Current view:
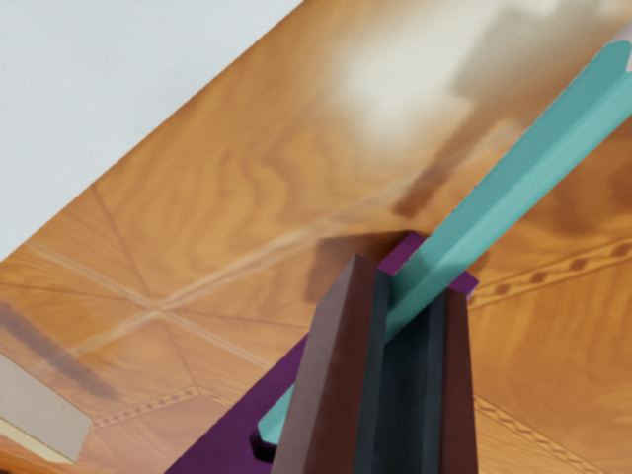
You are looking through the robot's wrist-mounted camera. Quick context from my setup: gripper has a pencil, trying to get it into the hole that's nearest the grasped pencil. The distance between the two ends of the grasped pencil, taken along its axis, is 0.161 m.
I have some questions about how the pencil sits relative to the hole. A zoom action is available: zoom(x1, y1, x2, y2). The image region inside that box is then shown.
zoom(220, 374, 320, 474)
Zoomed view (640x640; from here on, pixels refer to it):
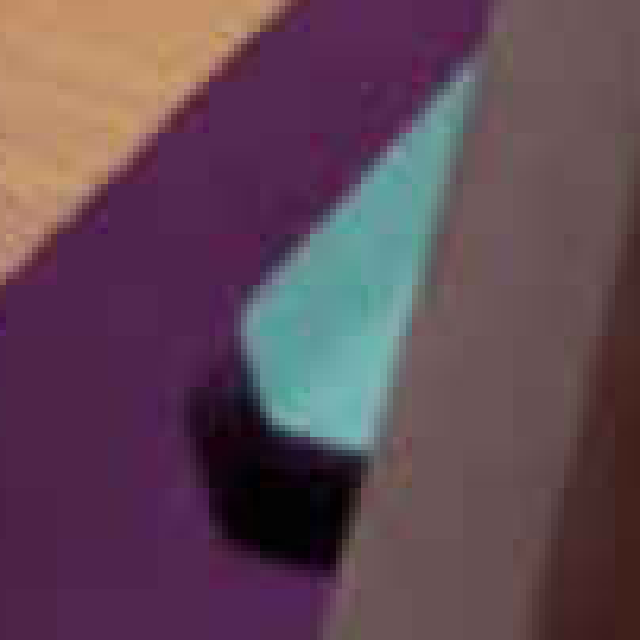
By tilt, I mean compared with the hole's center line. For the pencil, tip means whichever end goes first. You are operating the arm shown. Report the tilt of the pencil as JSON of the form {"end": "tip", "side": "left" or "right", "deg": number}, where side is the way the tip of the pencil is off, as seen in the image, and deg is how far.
{"end": "tip", "side": "left", "deg": 13}
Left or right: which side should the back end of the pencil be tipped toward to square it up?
Left
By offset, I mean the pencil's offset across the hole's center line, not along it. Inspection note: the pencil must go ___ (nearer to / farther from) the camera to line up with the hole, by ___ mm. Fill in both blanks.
Farther from, 2.7 mm
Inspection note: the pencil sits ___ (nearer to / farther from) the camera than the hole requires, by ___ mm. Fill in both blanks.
Nearer to, 2.7 mm
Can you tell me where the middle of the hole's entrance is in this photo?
(326, 438)
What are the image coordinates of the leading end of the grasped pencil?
(335, 352)
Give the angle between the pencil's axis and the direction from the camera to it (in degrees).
26
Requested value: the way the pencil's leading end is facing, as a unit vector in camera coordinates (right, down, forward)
[-0.36, 0.53, 0.77]
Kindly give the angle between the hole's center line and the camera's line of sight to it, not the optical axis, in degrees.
17
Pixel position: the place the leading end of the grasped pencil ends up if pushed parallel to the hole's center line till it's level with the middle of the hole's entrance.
(298, 491)
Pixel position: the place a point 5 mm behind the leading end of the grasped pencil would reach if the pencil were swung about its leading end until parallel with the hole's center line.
(345, 313)
